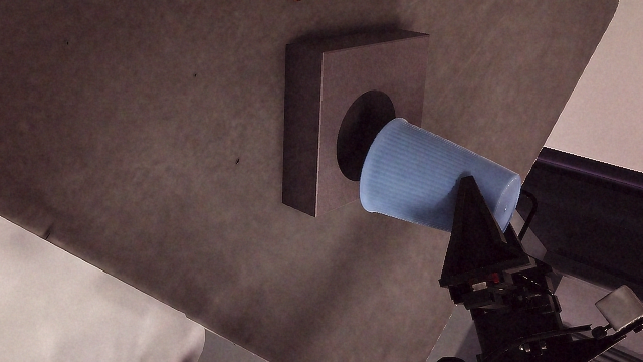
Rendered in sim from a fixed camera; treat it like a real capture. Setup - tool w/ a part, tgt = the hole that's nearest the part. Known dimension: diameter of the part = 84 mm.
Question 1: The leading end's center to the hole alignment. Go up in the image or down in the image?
Up
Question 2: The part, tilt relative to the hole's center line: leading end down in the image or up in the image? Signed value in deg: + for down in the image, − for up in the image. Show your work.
Leading end at [385, 165]
50 mm back along its center line: [438, 184]
If it were straight, that would be at [435, 181]
The difference has a component of 1.8 px down in the image
At about 1.24 px/mm, that's 1.8 / 1.24 = 1.5 mm
Its tail end leans asin(1.5 / 50) = 2° that way, so its leading end points up in the image
Final answer: -2
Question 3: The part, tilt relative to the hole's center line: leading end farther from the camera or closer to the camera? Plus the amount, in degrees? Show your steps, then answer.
If it were straight, the part would be seen about 57° from end-on
It's seen about 65° from end-on
Its tail end leans 65 - 57 = 8° farther from the camera, so its leading end points closer to the camera
Final answer: Closer, 8 degrees
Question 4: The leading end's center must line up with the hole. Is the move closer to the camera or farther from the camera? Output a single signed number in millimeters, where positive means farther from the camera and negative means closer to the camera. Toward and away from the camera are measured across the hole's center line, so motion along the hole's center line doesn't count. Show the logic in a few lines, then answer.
Leading end at [385, 165], hole at [367, 136]
Gap along the axis ≈ 40.4 mm
Pushed straight in, it lands at [349, 152]
Its miss has a component of 12.0 px closer to the camera
Scale that way ≈ 0.66 px/mm
Offset = 12.0 / 0.66 = 18.2 mm
Final answer: 18.2
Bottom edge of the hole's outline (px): [352, 180]
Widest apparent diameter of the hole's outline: 94 px
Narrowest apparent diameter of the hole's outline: 55 px
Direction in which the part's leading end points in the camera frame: [-0.81, -0.33, 0.49]
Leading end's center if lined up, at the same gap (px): [403, 147]
